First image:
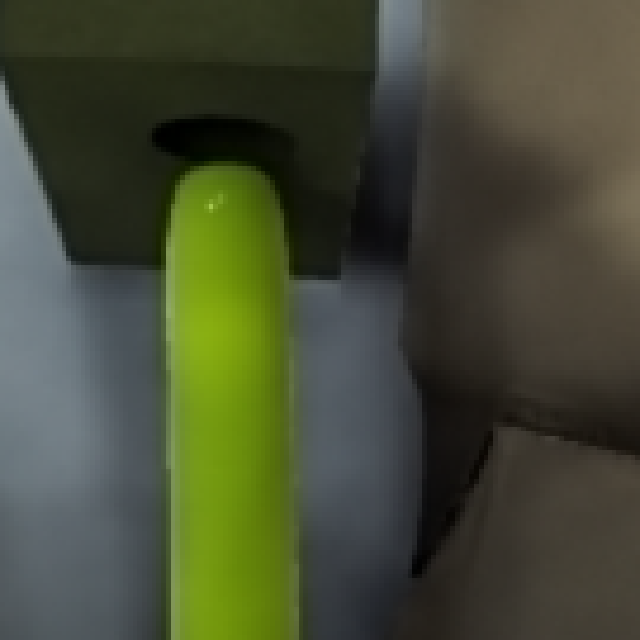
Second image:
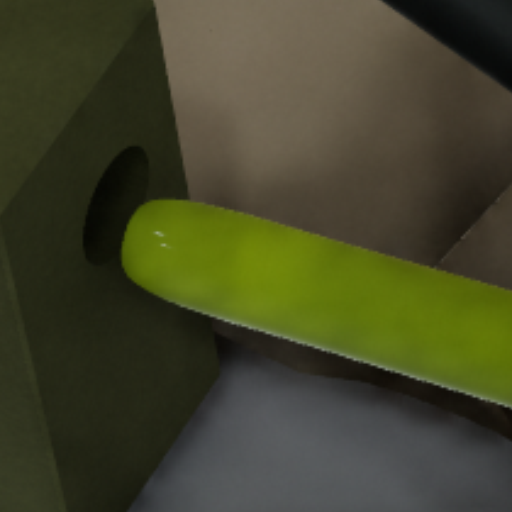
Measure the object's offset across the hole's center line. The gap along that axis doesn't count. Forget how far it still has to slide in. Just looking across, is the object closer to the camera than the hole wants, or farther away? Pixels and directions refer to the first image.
farther away
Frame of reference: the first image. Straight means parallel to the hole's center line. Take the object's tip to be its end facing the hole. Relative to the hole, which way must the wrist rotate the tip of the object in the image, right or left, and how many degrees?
Right, 5 degrees
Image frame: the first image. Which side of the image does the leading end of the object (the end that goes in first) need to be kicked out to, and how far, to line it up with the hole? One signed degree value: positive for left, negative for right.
-5°
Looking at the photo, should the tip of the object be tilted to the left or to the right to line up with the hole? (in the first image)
To the right.
